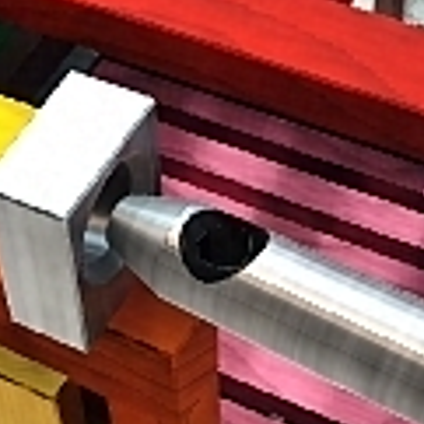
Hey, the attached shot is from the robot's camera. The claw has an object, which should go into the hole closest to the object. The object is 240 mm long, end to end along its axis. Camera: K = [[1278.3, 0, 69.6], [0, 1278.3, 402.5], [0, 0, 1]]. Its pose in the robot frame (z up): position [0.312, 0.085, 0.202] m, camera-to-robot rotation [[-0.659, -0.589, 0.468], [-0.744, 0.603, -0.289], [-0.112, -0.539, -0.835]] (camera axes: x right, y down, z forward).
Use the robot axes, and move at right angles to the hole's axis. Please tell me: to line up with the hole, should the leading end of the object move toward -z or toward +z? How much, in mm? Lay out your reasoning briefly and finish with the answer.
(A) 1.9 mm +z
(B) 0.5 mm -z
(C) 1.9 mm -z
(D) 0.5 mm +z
Move toward the bottom of the picture ≈ -0.1 mm, along [-0.24, 0.78, -0.58]
Move further from the camera ≈ 2.4 mm, along [0.16, -0.56, -0.81]
z: -0.1 × -0.58 + 2.4 × -0.81 = -1.9 mm
Final answer: C

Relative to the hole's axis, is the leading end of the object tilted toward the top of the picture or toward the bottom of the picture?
Up

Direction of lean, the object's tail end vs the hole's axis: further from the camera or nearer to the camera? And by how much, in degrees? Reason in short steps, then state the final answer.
If it were straight, the object would be seen about 67° from end-on
It's seen about 62° from end-on
Its tail end leans 67 - 62 = 5° nearer to the camera, so its leading end points further from the camera
Final answer: 5 degrees nearer

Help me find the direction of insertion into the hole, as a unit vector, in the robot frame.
[0.96, 0.29, -0.01]

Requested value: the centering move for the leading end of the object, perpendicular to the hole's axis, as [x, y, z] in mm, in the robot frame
[0.4, -1.4, -1.9]

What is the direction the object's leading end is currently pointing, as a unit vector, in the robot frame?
[0.98, 0.19, -0.05]
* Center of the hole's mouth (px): [118, 218]
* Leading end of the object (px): [120, 220]
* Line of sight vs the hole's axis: 67 degrees
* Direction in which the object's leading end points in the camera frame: [-0.78, -0.44, 0.45]
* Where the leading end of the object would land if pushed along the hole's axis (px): [106, 215]
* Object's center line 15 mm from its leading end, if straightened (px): [294, 287]
